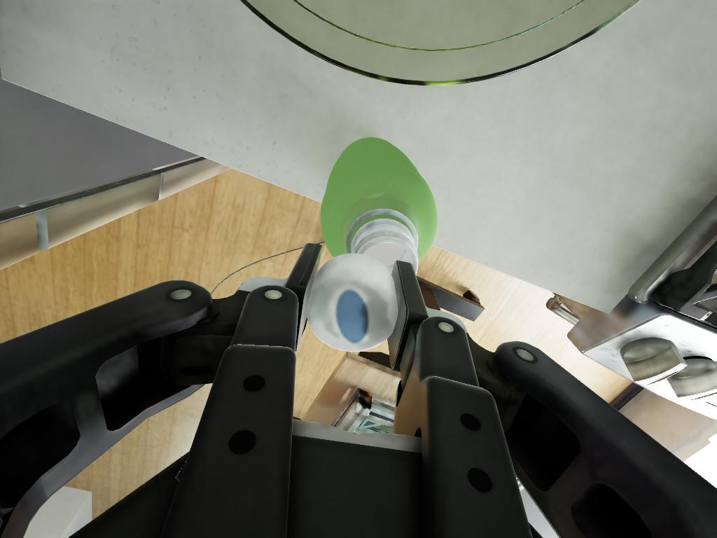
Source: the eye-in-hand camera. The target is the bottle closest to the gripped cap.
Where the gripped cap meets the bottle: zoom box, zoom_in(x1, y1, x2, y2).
zoom_in(270, 180, 480, 390)
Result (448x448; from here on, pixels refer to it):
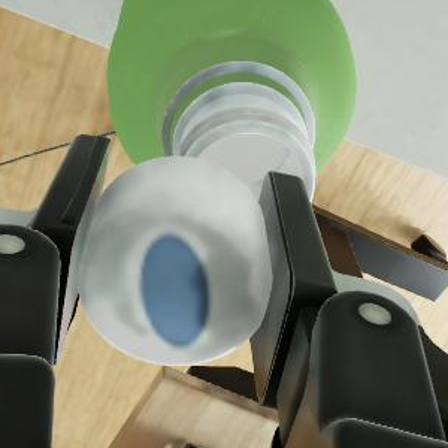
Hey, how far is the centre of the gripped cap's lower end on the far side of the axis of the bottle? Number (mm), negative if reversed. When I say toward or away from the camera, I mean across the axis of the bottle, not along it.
1.7
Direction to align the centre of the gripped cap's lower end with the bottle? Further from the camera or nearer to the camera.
nearer
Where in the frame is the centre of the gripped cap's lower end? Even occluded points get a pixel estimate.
(178, 235)
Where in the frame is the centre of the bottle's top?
(246, 188)
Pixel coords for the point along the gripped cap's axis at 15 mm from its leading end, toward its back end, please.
(175, 285)
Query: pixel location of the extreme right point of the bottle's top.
(316, 185)
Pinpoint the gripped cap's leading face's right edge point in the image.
(265, 231)
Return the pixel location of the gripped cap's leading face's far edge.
(183, 306)
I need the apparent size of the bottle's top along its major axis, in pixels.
138 px
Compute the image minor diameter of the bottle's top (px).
121 px
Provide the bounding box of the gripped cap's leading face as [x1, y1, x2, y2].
[91, 155, 265, 306]
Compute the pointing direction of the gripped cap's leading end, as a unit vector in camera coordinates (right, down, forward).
[0.02, -0.44, 0.90]
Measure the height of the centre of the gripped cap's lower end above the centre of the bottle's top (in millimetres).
13.2 mm
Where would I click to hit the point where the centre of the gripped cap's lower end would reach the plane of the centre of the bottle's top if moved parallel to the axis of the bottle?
(179, 199)
